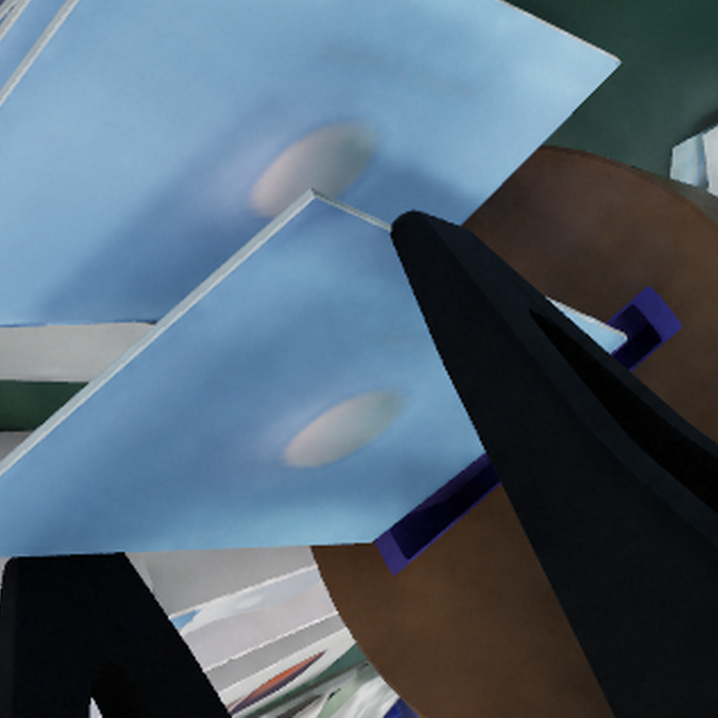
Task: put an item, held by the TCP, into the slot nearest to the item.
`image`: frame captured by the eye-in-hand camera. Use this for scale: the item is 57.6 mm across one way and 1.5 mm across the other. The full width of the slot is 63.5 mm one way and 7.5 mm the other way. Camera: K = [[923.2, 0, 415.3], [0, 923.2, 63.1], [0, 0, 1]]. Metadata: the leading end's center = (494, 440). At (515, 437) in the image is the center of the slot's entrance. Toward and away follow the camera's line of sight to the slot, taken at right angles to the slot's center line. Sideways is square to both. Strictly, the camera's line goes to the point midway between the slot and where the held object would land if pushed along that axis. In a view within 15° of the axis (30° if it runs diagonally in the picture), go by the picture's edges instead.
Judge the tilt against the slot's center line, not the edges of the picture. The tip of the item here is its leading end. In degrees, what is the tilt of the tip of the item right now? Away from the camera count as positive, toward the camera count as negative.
+5°

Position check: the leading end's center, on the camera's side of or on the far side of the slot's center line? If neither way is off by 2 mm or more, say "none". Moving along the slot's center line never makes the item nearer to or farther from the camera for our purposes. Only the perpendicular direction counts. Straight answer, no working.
none
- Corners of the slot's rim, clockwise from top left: (385, 523), (633, 302), (663, 339), (406, 562)
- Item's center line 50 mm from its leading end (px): (318, 415)
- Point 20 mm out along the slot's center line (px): (457, 453)
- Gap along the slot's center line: 6.7 mm
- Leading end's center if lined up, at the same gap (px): (497, 442)
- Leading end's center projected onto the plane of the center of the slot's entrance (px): (512, 435)
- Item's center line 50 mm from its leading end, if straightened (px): (302, 493)
